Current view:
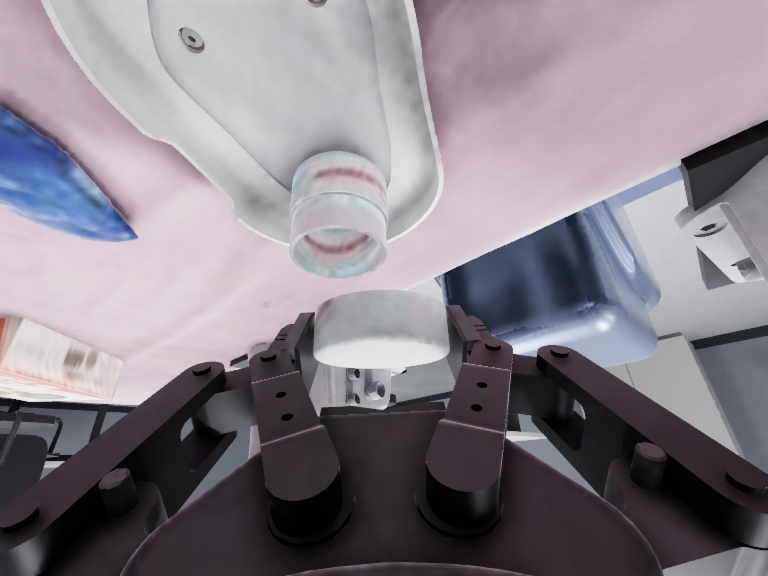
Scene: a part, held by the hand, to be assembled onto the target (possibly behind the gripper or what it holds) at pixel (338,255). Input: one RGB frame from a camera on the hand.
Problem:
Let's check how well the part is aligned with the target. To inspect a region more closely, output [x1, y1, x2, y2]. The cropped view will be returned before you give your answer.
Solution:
[270, 80, 600, 410]
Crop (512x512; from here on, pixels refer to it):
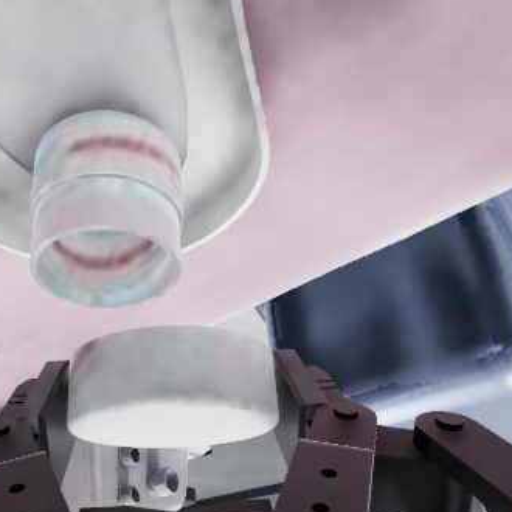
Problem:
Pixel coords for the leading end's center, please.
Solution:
(171, 362)
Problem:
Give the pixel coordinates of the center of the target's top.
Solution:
(106, 272)
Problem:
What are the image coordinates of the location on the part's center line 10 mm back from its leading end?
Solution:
(172, 397)
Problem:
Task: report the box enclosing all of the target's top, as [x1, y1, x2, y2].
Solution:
[30, 226, 180, 308]
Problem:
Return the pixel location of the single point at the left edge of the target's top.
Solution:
(29, 273)
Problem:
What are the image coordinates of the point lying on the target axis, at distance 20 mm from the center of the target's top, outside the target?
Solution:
(105, 331)
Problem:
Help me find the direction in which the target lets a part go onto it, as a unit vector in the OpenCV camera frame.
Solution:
[-0.04, -0.89, 0.46]
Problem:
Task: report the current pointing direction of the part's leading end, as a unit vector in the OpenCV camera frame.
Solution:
[-0.03, -0.92, 0.38]
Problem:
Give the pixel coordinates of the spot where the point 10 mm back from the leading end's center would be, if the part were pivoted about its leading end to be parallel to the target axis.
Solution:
(173, 396)
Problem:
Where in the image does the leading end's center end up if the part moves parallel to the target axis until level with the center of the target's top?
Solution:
(167, 270)
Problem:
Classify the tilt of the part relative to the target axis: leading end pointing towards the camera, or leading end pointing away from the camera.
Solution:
towards
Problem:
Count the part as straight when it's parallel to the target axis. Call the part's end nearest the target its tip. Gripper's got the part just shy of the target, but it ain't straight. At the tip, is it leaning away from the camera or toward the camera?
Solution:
Toward
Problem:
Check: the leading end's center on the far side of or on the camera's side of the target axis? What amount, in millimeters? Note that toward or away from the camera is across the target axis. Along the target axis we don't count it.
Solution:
1 mm to the camera's side
